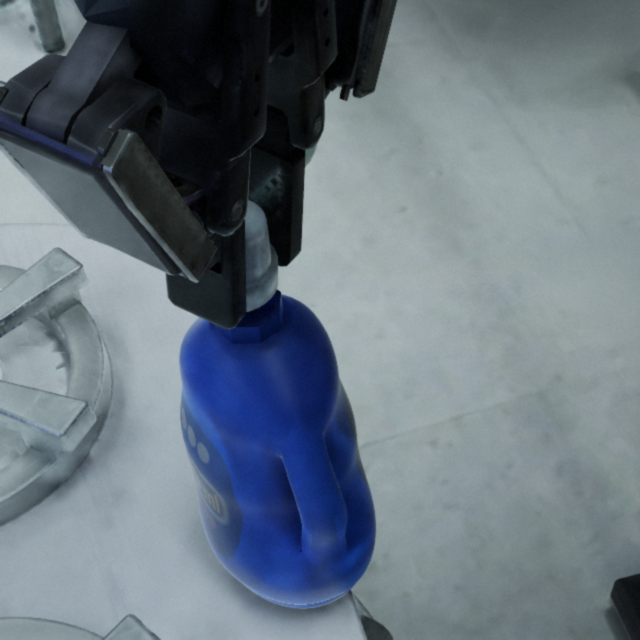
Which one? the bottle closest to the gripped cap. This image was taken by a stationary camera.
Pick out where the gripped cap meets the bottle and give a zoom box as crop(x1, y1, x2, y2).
crop(170, 180, 340, 350)
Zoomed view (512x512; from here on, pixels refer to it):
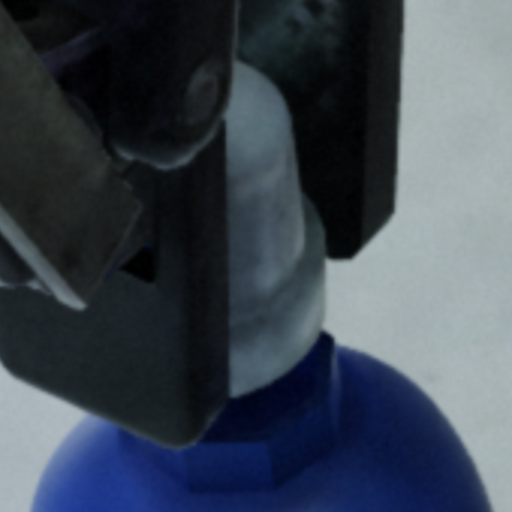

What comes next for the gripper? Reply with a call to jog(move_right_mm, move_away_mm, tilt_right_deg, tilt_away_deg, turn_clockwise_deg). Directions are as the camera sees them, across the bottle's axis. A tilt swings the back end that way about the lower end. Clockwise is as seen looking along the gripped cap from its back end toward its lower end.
jog(2.7, -3.6, -6, 1, 0)

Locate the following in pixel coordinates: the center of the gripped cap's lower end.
(191, 310)

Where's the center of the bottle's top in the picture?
(231, 368)

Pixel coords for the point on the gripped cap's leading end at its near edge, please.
(207, 407)

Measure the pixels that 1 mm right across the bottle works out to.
11.0

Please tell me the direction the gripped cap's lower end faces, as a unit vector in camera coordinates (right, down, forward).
[-0.02, 0.69, 0.73]

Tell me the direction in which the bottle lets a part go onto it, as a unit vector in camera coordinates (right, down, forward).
[0.08, 0.69, 0.72]

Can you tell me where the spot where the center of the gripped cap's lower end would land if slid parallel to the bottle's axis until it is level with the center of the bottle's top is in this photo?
(197, 346)

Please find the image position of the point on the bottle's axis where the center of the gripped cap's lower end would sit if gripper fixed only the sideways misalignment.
(225, 332)

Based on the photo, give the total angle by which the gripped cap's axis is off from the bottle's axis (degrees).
6°
